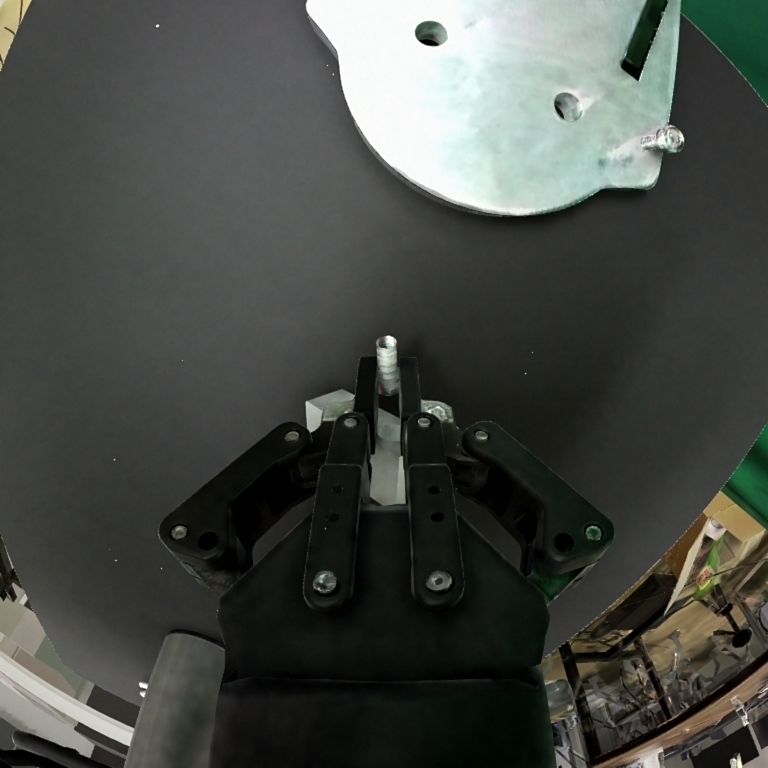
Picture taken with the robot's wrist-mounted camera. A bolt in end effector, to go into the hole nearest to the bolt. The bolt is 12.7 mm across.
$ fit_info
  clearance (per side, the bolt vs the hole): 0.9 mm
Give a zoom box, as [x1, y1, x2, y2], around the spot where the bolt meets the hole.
[320, 270, 510, 460]
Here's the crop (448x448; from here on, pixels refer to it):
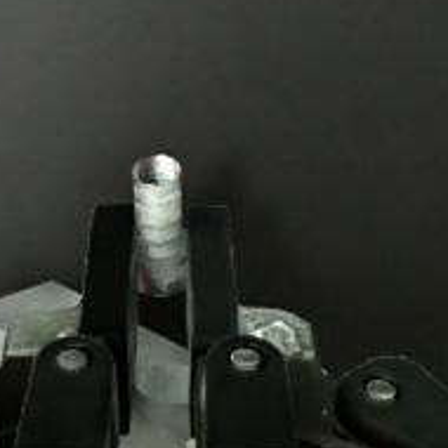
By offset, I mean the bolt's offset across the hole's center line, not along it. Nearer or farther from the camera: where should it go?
nearer
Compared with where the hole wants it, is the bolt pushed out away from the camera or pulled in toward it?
Pushed out
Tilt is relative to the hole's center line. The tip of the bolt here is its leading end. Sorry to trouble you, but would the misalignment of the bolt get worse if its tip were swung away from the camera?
Yes
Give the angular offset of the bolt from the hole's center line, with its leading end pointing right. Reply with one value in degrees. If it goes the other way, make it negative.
+3
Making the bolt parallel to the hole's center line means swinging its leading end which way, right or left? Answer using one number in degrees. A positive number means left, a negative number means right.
+3
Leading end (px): (160, 274)
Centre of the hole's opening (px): (173, 383)
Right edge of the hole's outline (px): (211, 384)
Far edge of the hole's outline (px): (174, 364)
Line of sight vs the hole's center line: 59°
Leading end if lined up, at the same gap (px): (179, 280)
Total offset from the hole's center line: 3.9 mm
